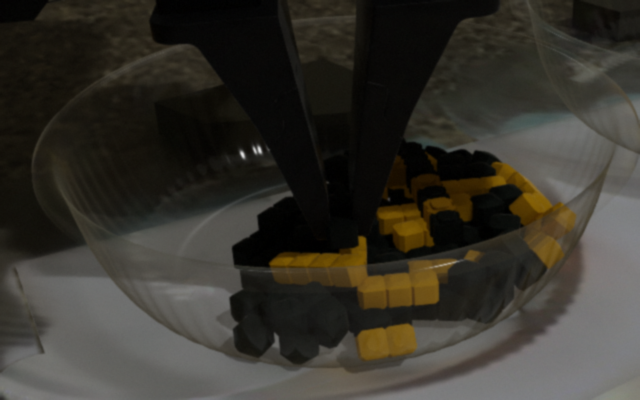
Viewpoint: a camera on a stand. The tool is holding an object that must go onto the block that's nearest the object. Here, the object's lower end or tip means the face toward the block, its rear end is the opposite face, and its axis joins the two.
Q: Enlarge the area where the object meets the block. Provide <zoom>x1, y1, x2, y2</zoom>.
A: <zoom>310, 180, 430, 300</zoom>
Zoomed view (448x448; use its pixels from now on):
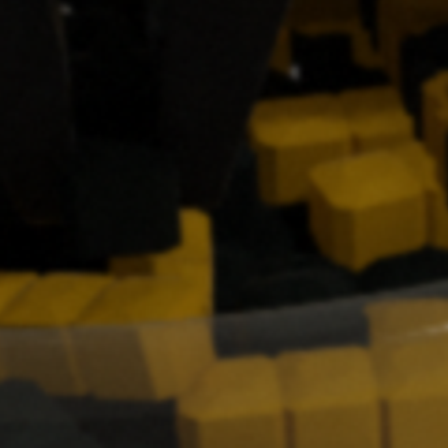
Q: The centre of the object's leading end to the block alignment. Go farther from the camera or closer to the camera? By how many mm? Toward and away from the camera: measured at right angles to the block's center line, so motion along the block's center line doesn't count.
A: farther, 2.8 mm
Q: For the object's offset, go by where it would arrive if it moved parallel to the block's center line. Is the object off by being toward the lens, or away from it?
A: Toward the lens, 2.8 mm.
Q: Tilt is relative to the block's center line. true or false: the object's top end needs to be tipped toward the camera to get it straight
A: true
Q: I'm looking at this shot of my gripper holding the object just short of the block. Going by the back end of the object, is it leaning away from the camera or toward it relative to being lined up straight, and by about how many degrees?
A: Away from the camera, 7°
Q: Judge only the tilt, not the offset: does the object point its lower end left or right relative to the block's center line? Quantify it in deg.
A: right, 1 degree
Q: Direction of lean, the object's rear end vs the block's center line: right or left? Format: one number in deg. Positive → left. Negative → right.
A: 1
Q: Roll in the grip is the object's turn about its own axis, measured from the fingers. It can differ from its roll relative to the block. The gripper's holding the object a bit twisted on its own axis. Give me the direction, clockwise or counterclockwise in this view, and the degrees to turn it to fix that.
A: Counterclockwise, 2°
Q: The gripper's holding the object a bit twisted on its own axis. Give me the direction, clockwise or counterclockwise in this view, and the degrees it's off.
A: Clockwise, 2°
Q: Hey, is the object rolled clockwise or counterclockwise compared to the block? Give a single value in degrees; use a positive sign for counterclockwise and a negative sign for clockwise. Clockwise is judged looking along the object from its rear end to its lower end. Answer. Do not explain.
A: 3
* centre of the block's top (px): (158, 250)
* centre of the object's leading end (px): (121, 191)
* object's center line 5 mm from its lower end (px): (116, 128)
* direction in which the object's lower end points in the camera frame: [0.09, 0.92, 0.38]
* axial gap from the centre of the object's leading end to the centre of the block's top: 7.0 mm
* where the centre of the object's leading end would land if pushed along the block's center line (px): (127, 271)
